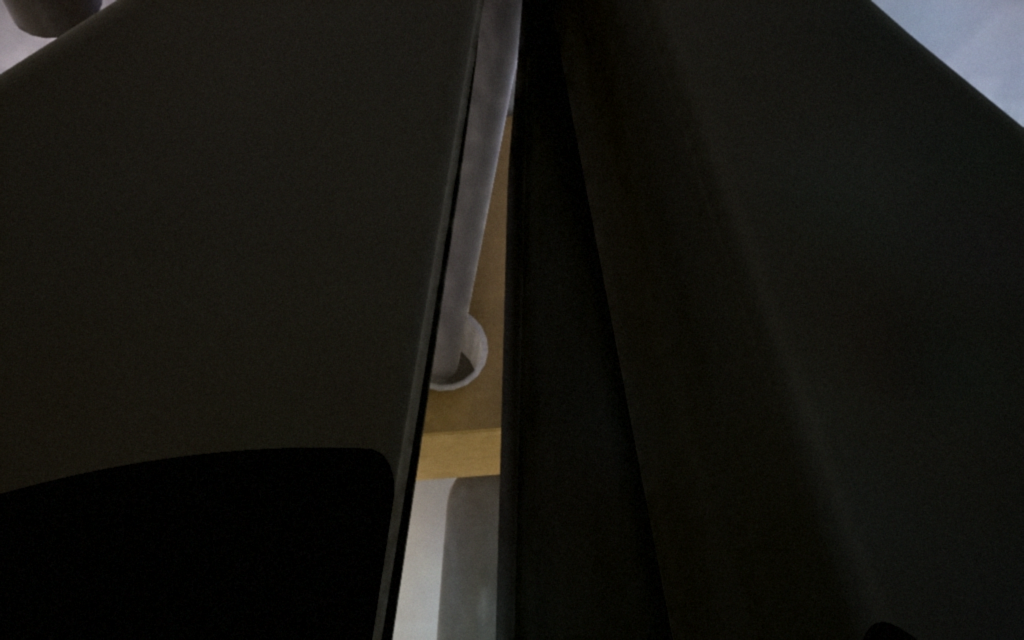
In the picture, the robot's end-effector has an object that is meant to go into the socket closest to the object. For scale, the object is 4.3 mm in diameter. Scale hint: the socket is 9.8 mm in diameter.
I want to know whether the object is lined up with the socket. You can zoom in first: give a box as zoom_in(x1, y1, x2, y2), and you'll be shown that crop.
zoom_in(340, 190, 570, 420)
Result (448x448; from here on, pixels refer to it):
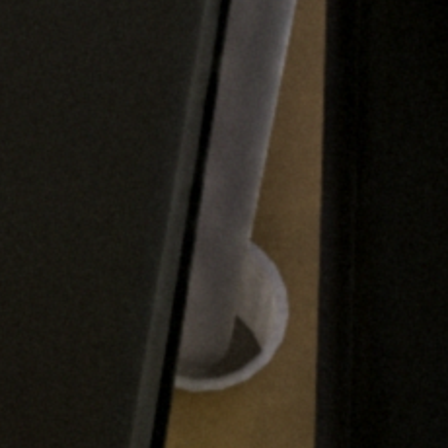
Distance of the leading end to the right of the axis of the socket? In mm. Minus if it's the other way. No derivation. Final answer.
0.0
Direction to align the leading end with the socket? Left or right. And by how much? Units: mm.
0.0 mm
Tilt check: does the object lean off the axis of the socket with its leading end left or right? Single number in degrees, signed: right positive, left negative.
-1
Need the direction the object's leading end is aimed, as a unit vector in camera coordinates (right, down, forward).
[-0.11, 0.40, 0.91]
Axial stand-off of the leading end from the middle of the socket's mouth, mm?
0.9 mm
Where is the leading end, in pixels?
(196, 336)
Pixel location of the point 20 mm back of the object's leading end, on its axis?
(216, 202)
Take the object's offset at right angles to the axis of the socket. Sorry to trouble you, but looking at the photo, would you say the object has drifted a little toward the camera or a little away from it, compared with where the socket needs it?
toward
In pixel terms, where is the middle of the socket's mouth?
(199, 306)
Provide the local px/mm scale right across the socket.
15.7
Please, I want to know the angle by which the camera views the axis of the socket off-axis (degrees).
21°
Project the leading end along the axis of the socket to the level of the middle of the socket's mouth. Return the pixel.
(195, 341)
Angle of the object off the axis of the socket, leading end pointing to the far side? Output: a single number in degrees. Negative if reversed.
-1
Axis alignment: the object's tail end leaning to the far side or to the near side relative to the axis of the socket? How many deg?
far side, 1°
